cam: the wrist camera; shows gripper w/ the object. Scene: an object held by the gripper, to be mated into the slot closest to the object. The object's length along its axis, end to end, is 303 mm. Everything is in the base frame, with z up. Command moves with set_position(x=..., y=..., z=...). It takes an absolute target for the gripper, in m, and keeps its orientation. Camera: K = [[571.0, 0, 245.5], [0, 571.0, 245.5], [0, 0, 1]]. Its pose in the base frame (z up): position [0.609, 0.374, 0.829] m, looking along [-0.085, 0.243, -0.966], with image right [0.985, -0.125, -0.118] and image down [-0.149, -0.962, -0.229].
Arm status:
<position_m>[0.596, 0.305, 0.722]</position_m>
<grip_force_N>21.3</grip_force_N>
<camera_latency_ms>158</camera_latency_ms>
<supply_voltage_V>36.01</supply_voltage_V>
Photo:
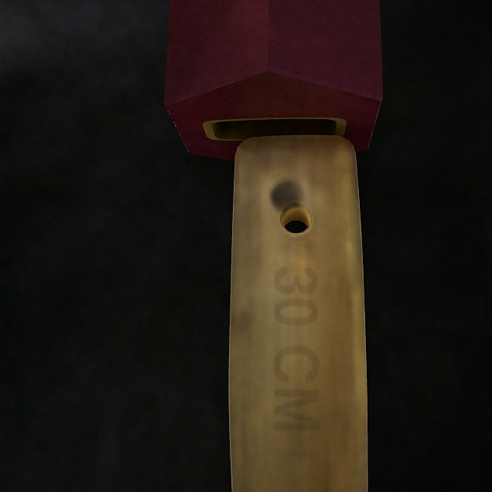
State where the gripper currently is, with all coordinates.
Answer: [0.596, 0.305, 0.722]
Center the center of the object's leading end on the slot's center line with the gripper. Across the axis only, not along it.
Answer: set_position(x=0.592, y=0.306, z=0.724)
